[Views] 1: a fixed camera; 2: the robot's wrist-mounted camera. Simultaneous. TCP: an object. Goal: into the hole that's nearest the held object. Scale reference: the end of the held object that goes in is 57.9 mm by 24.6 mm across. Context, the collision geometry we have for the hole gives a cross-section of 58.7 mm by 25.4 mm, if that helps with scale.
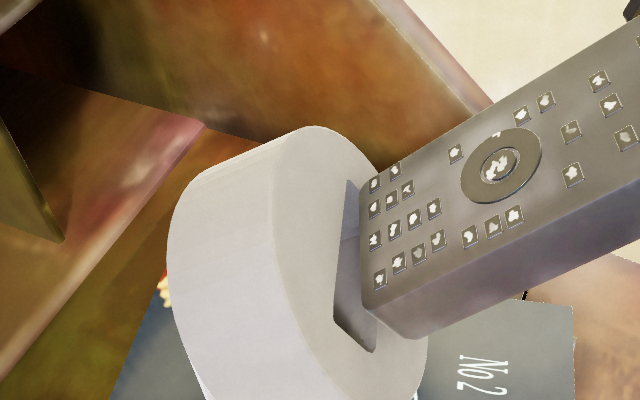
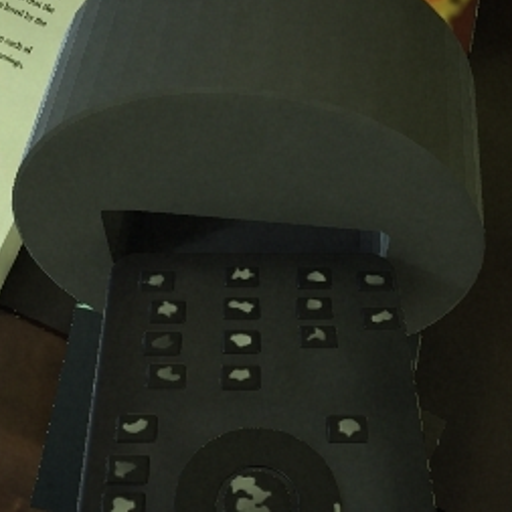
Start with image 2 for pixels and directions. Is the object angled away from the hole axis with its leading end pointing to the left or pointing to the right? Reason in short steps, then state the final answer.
Leading end at (252, 284)
30 mm back along its center line: (254, 408)
If it were straight, that would be at (235, 417)
The difference has a component of 16.8 px to the right
At about 5.23 px/mm, that's 16.8 / 5.23 = 3.2 mm
Its rear end leans asin(3.2 / 30) = 6° that way, so its leading end points to the left
=> left
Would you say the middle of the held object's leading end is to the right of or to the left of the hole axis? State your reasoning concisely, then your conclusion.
Leading end at (252, 284), hole at (243, 254)
Gap along the axis ≈ 4.2 mm
Pushed straight in, it lands at (254, 268)
Its miss has a component of 12.4 px to the right
Scale that way ≈ 4.67 px/mm
Offset = 12.4 / 4.67 = 2.7 mm
=> right
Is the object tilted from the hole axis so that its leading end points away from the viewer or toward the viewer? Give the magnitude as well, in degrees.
8° away
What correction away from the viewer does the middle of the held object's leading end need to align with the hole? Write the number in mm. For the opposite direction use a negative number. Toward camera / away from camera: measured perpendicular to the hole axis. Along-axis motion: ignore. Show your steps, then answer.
Image 2: leading end at (252, 284), hole at (243, 254)
Image 1: leading end at (379, 262), hole at (360, 263)
Let g be the gap along the axis, d the offset away from image 2's camera, and s the offset to the right in image 2
s ≈ 2.6 mm
In image 2 it looks 6.1 mm out along the axis: 0.84 g + 0.54 d = 6.1
In image 1 it looks 1.6 mm across the axis (down is positive): 0.72 d - 0.69 s = 1.6
Solving: g = 4.2 mm, d = 4.7 mm
=> -4.7
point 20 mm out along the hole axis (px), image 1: (413, 246)
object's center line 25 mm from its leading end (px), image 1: (440, 229)
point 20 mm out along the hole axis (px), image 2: (232, 338)
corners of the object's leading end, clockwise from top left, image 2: (121, 249), (384, 249), (371, 315), (131, 316)
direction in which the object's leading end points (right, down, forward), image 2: [-0.01, -0.73, 0.68]
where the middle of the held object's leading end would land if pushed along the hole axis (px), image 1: (368, 265)
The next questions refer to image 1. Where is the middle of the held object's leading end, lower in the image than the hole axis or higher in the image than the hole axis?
lower
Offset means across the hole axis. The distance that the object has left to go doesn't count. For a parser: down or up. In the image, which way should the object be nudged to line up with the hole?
up
